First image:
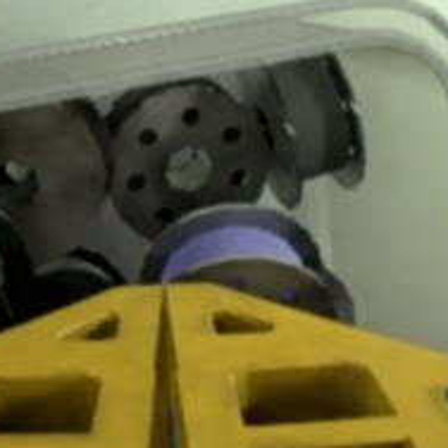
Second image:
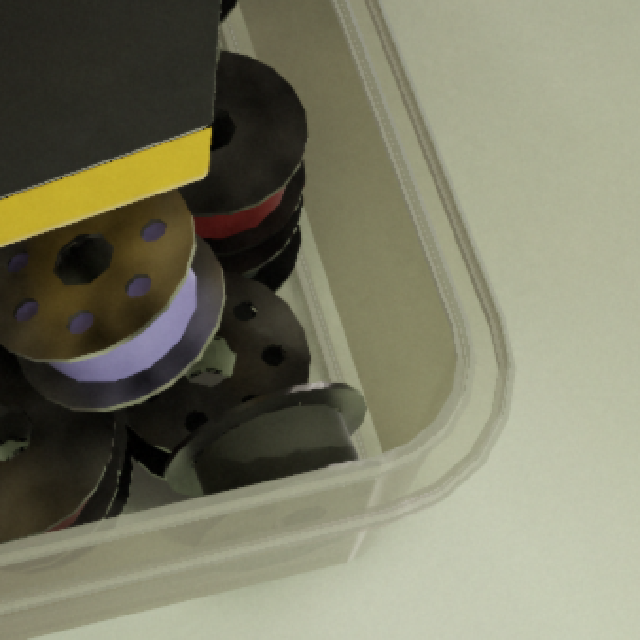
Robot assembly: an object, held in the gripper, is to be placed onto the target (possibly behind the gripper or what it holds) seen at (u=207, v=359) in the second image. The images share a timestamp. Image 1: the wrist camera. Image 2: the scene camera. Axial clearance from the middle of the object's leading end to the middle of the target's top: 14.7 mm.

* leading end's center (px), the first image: (231, 276)
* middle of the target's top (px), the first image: (189, 169)
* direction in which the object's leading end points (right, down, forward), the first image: [-0.08, -0.50, 0.86]
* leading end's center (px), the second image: (119, 312)
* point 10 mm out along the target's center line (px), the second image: (205, 314)
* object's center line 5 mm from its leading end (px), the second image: (99, 282)
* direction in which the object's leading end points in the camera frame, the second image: [0.33, 0.64, 0.69]
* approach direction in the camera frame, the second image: [0.03, 0.58, 0.82]
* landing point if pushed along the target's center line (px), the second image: (129, 380)
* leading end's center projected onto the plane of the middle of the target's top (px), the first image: (199, 228)
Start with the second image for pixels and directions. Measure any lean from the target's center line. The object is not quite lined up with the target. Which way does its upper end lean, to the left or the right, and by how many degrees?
To the left, 17.0°
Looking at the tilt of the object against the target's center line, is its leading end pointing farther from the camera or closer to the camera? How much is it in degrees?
9.3° closer
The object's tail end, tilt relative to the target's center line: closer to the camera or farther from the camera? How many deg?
9.3° farther
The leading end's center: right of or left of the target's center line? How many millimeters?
8 mm left
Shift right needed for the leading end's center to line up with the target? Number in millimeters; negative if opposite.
8
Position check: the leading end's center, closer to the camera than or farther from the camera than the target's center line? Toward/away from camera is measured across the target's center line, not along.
closer
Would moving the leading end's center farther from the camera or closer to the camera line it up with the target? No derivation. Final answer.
farther
